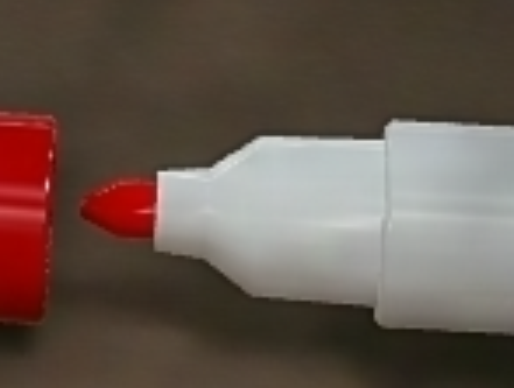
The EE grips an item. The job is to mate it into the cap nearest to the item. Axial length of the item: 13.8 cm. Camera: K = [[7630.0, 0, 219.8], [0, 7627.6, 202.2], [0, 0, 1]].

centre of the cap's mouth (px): (50, 220)
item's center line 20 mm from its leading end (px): (330, 220)
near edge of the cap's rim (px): (50, 220)
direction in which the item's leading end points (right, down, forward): [-1.00, -0.05, -0.01]
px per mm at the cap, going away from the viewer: 0.1
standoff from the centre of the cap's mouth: 2 mm
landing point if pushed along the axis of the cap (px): (51, 204)
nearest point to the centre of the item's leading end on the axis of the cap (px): (80, 222)
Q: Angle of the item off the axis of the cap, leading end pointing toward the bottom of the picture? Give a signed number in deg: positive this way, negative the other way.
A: 1
